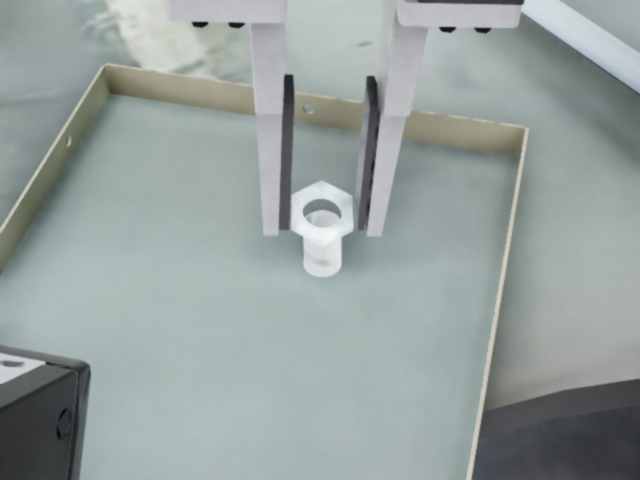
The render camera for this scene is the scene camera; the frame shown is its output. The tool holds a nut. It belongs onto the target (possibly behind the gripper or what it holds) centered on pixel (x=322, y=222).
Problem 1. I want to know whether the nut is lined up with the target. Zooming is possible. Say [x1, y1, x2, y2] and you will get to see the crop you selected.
[270, 180, 370, 280]
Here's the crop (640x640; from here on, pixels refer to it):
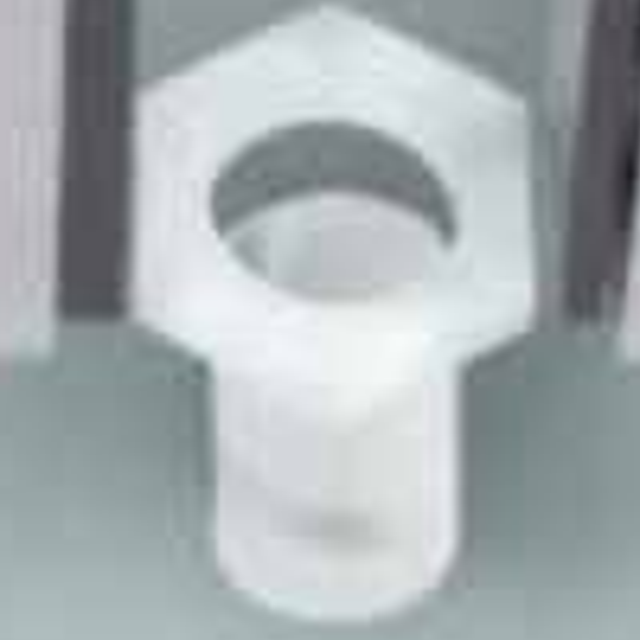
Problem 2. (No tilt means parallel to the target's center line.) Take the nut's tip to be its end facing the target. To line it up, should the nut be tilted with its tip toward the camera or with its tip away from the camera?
Tilt it 15° with its tip toward the camera.
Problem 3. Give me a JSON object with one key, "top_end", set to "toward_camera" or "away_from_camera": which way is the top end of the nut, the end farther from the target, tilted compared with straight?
{"top_end": "toward_camera"}
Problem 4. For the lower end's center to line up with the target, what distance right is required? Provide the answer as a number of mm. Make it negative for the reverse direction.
0.1
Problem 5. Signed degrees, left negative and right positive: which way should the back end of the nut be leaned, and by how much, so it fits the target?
-5°
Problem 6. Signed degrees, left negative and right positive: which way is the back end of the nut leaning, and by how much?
+5°
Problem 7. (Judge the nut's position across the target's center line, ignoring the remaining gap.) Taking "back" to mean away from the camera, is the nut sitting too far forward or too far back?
too far forward
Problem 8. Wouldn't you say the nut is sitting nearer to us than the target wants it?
Yes
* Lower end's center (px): (330, 231)
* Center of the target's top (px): (333, 270)
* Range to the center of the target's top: 30.9 cm
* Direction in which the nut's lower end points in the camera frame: [-0.07, 0.46, 0.88]
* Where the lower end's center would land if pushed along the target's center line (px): (331, 281)
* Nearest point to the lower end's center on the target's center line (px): (332, 221)
